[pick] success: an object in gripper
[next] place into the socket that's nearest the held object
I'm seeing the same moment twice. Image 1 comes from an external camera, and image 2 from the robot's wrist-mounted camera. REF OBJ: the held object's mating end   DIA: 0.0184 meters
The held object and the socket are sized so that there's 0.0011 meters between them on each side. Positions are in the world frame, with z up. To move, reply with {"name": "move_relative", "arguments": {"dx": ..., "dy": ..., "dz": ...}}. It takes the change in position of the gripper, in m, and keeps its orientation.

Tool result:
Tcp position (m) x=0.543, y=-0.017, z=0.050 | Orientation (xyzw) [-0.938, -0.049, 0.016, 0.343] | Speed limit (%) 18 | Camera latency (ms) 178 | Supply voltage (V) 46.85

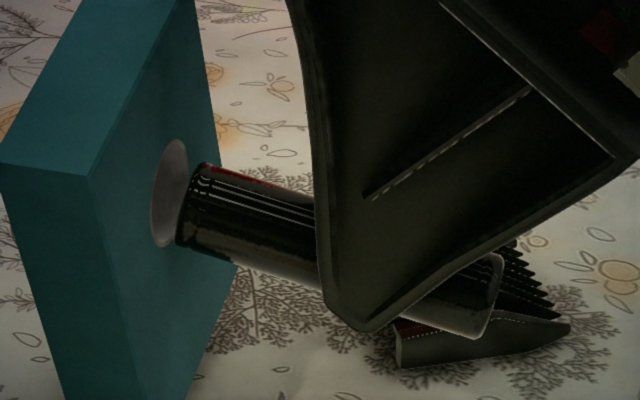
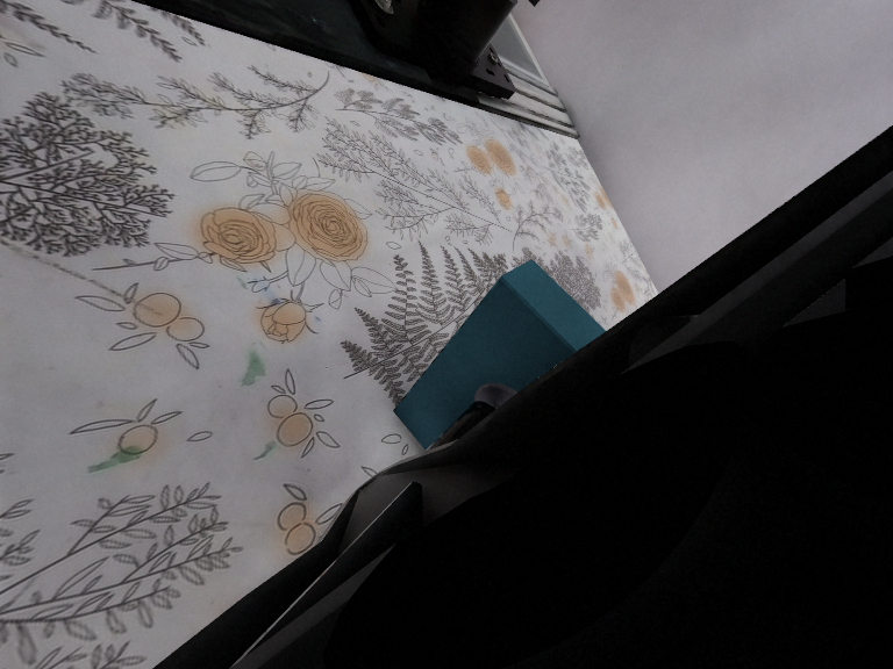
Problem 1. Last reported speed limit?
18%
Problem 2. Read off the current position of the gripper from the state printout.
x=0.543, y=-0.017, z=0.050
